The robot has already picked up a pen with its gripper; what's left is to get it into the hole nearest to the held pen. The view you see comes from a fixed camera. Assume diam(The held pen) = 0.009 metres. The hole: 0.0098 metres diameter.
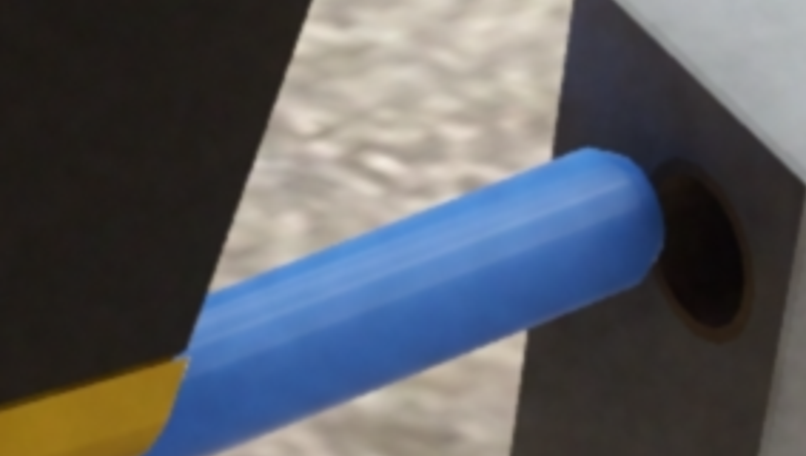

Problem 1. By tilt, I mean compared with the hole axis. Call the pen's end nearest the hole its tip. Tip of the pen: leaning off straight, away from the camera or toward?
Toward

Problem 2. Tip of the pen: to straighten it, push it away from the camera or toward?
Away

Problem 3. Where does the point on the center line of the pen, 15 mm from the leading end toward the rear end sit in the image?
[429, 288]

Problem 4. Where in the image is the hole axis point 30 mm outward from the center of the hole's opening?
[285, 387]

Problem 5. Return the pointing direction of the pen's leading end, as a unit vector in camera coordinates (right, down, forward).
[0.82, -0.36, 0.45]

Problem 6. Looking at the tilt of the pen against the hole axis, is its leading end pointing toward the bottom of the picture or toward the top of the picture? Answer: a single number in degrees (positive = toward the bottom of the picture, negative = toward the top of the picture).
-3

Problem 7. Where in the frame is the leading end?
[632, 207]

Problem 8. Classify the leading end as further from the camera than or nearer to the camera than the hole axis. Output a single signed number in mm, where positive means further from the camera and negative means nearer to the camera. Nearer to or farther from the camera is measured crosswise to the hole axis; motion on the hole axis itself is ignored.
1.9

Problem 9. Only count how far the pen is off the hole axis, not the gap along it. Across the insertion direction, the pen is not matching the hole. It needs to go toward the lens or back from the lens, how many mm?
Toward the lens, 1.9 mm.

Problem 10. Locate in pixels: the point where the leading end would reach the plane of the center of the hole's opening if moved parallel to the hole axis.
[663, 197]

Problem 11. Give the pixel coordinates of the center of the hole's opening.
[697, 251]

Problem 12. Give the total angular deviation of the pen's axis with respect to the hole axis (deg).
4
